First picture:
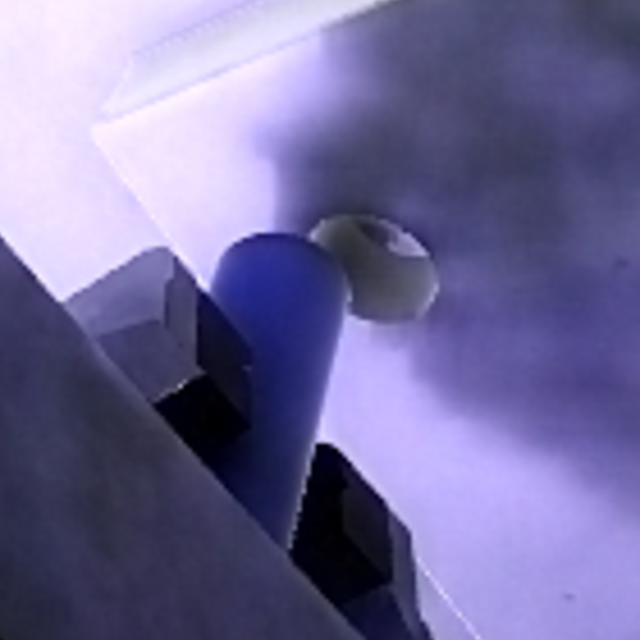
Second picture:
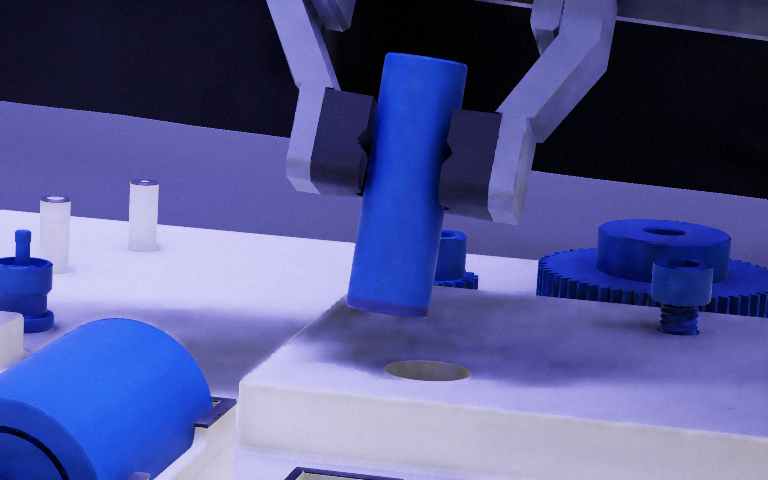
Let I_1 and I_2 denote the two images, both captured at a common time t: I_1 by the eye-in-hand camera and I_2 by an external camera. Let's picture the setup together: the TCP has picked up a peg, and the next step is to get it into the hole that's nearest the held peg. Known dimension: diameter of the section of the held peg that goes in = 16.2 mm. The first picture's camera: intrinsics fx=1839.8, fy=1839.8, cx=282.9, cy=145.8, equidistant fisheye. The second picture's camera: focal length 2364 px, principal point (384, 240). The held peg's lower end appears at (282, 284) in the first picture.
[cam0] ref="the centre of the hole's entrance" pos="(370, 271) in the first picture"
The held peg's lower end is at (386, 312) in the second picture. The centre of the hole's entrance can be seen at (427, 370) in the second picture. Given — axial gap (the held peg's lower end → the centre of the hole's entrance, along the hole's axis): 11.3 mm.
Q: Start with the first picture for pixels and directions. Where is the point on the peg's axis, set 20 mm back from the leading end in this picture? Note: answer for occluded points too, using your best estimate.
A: (248, 398)

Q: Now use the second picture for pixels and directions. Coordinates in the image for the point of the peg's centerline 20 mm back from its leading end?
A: (402, 210)

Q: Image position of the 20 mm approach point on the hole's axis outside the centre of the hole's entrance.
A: (433, 270)

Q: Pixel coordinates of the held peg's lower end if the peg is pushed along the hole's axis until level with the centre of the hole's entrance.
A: (383, 369)

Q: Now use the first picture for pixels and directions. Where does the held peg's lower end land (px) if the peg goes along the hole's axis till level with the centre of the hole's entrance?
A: (315, 226)

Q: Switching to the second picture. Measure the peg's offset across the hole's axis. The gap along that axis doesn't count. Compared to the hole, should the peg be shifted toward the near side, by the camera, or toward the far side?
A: Toward the far side, 1.2 mm.

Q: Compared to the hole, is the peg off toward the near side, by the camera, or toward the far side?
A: Toward the near side, 1.2 mm.

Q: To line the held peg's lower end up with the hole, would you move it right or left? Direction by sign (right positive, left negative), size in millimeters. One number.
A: 8.6

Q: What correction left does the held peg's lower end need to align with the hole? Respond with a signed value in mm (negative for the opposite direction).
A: -8.6

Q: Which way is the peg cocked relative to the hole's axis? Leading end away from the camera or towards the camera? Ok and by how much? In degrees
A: 9 degrees towards

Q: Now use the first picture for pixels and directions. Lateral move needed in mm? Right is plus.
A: 8.4 mm

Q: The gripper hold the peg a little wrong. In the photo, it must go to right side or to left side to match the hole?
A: Right side
